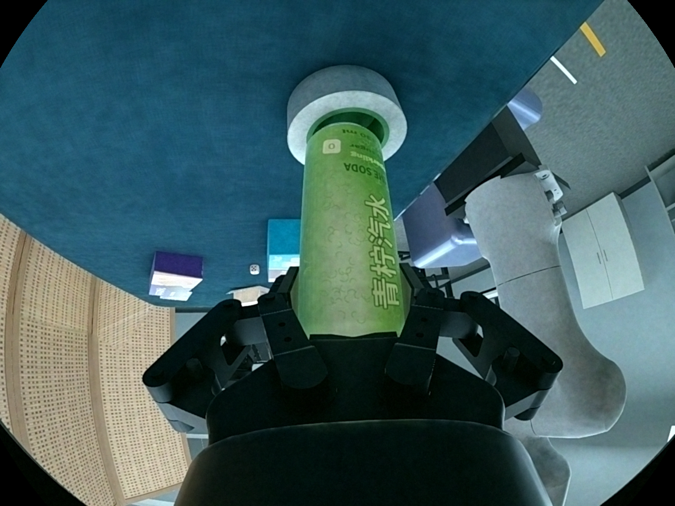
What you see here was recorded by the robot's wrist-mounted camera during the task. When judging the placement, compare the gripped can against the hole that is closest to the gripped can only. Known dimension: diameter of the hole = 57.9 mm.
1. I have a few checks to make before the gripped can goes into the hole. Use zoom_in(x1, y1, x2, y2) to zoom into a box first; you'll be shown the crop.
zoom_in(110, 10, 500, 400)
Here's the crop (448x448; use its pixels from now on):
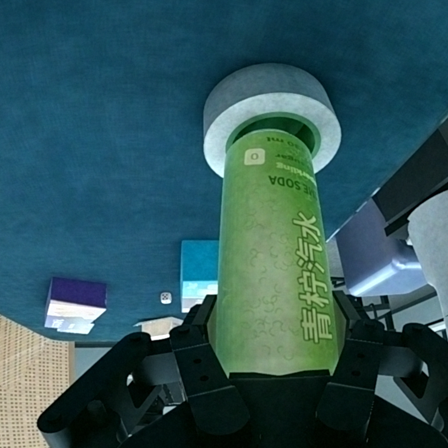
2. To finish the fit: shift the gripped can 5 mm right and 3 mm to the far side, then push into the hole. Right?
No. Swing the gripped can's rear end 4.6 deg right and 6.1 deg to the far side, pivoting on its leading end. Then make that move, and push it straight in.
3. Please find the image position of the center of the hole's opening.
(273, 147)
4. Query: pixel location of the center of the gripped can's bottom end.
(267, 157)
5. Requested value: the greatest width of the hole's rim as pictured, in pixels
84
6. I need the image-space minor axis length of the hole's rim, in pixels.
56
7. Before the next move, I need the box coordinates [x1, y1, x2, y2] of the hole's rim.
[231, 116, 315, 173]
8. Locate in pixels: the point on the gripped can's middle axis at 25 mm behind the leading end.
(269, 184)
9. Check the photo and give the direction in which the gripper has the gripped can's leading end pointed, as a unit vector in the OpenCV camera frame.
[-0.02, -0.91, 0.41]
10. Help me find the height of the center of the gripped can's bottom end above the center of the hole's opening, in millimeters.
10
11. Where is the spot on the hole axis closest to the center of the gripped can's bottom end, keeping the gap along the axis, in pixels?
(275, 158)
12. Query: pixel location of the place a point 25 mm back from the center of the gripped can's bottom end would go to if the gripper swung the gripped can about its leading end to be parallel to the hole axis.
(273, 186)
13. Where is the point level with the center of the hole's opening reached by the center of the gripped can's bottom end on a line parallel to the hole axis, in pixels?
(265, 146)
